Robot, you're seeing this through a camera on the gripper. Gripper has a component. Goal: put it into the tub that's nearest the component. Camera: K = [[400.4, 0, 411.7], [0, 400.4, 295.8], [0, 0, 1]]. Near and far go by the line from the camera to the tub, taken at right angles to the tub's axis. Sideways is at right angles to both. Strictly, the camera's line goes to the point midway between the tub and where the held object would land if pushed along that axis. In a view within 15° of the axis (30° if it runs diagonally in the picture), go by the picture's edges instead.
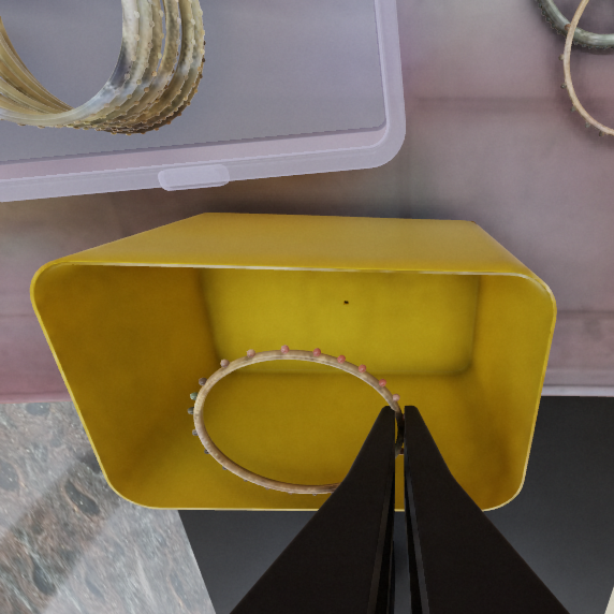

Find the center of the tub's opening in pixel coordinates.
(308, 405)
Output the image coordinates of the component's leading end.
(303, 426)
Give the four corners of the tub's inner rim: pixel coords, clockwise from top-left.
(22, 261), (559, 275), (513, 509), (119, 504)
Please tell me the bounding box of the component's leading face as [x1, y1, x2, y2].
[192, 344, 409, 489]
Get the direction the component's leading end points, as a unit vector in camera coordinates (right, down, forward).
[-0.02, -0.53, 0.85]
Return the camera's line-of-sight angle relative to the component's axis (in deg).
51.3
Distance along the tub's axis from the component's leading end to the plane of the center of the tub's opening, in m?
0.0036 m
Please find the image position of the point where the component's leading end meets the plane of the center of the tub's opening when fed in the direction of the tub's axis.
(306, 417)
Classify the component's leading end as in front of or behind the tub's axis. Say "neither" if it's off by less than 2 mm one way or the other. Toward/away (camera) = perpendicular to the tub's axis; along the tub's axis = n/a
behind
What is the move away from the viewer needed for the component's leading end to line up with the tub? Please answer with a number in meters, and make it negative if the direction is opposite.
-0.0042
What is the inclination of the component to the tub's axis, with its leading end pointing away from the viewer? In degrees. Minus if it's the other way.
-6.8
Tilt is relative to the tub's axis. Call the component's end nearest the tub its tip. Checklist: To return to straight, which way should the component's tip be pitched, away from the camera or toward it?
The tip should be pitched 6.8° away from the camera.
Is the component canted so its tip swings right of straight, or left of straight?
Left
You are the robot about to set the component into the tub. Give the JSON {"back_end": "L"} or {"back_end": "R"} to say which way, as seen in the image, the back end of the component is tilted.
{"back_end": "R"}
